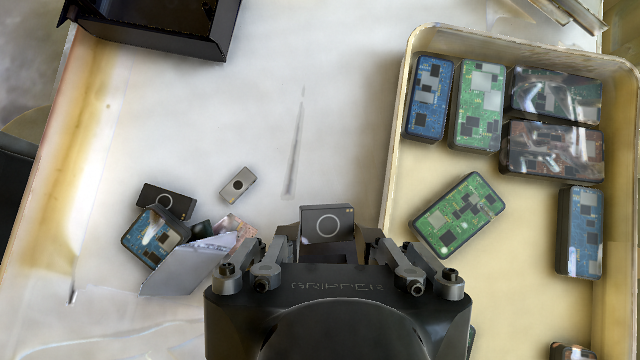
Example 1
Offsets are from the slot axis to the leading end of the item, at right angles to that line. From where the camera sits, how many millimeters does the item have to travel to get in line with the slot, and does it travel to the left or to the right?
5 mm, to the left

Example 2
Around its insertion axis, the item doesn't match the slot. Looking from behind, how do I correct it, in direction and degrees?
Clockwise by 10.4°

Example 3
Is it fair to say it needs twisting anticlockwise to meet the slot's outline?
No

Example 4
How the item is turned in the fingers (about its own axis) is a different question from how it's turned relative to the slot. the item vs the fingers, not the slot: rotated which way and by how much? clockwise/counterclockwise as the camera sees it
counterclockwise, 10.7°

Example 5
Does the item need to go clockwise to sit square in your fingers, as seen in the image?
Yes

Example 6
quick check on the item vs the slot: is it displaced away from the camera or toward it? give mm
away from the camera, 7 mm

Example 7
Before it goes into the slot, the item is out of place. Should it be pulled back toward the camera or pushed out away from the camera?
Pulled back

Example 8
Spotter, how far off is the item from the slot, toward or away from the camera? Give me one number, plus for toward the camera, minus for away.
-7 mm

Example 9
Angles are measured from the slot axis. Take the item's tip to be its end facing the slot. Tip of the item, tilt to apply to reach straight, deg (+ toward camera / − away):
-4.4°
